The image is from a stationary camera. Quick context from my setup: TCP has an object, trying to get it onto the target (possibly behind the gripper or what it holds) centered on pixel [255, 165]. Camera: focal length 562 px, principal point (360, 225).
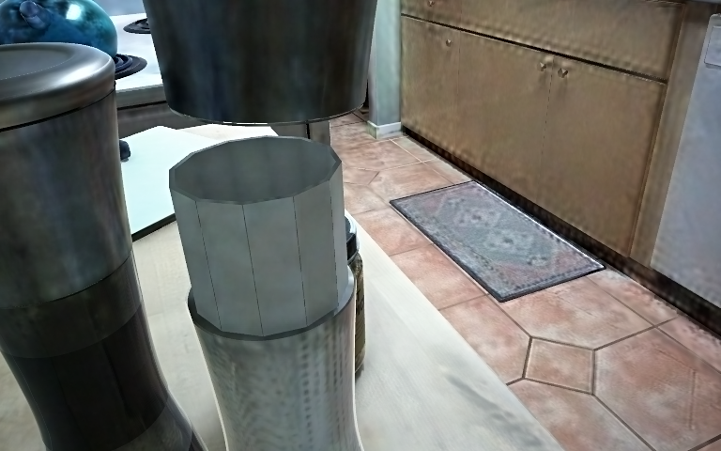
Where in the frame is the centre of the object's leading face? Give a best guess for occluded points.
(268, 100)
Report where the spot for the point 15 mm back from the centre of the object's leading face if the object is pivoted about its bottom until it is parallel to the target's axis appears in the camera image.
(261, 37)
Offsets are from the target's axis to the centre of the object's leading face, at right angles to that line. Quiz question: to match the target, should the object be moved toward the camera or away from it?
Toward it
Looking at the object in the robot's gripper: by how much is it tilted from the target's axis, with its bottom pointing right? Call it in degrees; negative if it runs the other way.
-4
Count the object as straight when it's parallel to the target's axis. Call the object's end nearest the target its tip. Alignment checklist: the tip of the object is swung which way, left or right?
left
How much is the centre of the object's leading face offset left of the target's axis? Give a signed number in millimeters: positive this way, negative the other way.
-5
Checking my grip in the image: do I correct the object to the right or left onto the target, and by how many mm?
Left, 5 mm
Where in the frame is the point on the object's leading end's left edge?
(167, 102)
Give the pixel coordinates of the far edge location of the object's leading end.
(264, 80)
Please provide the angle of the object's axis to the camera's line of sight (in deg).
77°
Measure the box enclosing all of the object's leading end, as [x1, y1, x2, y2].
[167, 80, 365, 127]
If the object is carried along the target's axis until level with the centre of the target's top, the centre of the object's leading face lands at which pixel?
(275, 152)
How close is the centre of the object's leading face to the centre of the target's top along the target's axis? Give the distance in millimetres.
14 mm
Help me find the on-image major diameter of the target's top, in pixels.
173 px
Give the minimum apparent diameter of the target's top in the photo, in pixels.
66 px
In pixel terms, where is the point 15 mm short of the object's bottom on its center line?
(265, 37)
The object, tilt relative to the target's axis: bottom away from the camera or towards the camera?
Towards
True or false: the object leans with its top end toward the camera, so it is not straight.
False
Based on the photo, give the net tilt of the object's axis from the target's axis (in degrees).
5°
